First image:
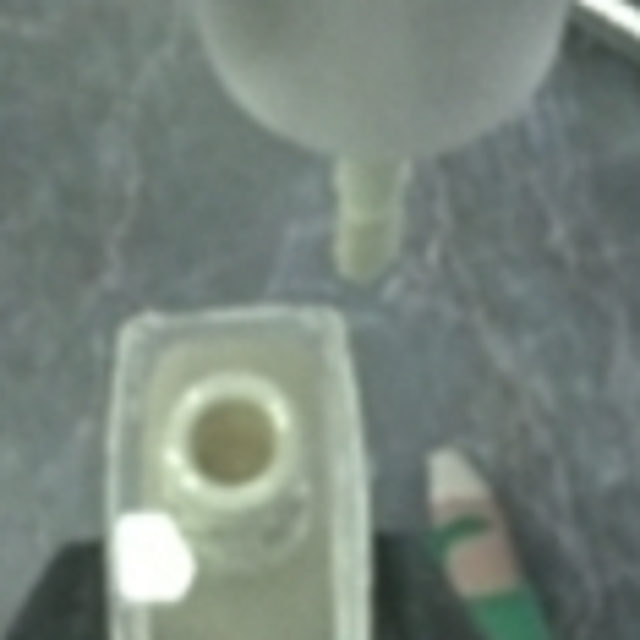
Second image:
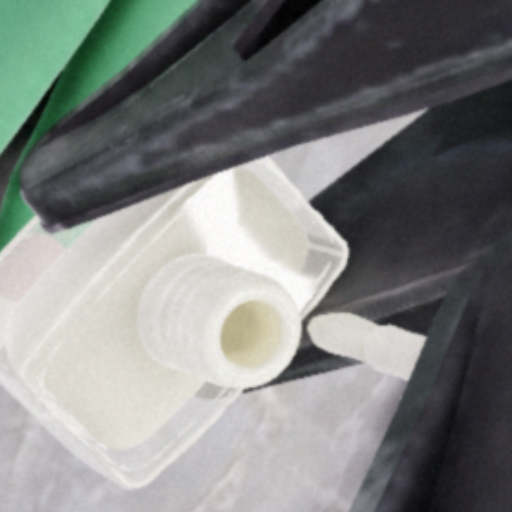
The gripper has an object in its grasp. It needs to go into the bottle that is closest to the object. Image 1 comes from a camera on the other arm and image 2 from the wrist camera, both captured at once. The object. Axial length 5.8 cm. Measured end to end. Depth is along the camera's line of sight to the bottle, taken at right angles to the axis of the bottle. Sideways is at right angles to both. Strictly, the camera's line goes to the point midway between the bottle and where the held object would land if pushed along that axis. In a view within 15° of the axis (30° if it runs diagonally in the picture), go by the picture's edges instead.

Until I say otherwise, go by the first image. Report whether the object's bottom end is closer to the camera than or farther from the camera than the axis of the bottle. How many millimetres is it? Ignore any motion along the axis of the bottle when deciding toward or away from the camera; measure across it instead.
2 mm farther
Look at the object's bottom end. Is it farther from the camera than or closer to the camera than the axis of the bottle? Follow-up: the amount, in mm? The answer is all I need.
2 mm farther
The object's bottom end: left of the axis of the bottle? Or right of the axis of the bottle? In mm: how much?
9 mm right
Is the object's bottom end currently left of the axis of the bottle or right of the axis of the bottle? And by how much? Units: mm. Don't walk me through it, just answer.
9 mm right
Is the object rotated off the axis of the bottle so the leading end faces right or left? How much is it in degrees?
2 degrees right
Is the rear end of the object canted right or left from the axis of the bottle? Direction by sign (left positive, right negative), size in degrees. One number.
2
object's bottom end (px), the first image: [367, 266]
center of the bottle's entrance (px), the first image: [233, 441]
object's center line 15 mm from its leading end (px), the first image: [373, 141]
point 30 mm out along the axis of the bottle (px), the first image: [216, 276]
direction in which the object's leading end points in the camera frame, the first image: [0.02, 0.39, 0.92]
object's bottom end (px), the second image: [319, 325]
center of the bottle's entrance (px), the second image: [253, 334]
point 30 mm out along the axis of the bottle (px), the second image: [411, 387]
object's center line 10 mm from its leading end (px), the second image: [381, 346]
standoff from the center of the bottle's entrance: 27 mm
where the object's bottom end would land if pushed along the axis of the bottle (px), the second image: [186, 285]
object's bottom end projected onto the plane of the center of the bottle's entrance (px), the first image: [350, 414]
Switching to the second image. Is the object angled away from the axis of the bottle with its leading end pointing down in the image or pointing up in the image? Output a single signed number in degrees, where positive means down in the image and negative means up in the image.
-1
